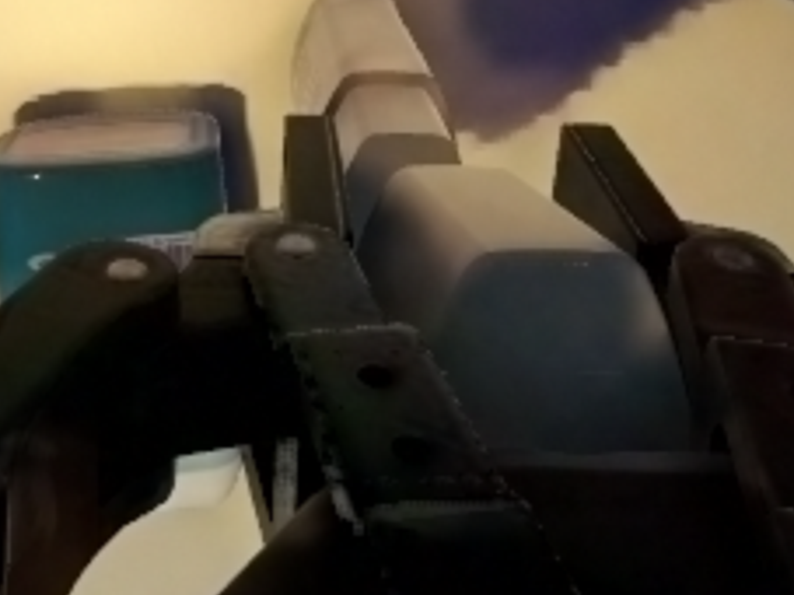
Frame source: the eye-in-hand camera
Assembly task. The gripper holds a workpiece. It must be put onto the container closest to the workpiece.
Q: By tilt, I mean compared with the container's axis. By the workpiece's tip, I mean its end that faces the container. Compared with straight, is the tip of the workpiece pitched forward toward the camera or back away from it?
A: The tip is pitched back away from the camera.

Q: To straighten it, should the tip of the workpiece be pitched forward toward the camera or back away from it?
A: The tip should be pitched forward toward the camera.

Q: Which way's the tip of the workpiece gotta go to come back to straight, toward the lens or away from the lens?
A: Toward

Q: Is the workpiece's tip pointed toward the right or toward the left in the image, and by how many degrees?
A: Toward the left, 6°

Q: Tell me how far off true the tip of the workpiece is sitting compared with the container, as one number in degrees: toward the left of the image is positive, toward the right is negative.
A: 6°

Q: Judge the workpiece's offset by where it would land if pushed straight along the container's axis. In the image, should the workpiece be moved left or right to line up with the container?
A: Left

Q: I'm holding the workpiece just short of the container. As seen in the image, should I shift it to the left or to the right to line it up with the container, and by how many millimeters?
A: To the left, 2.8 mm

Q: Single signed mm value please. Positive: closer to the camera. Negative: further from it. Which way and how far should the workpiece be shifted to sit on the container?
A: -4.8

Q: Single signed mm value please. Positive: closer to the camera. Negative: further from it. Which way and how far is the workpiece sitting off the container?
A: 4.8
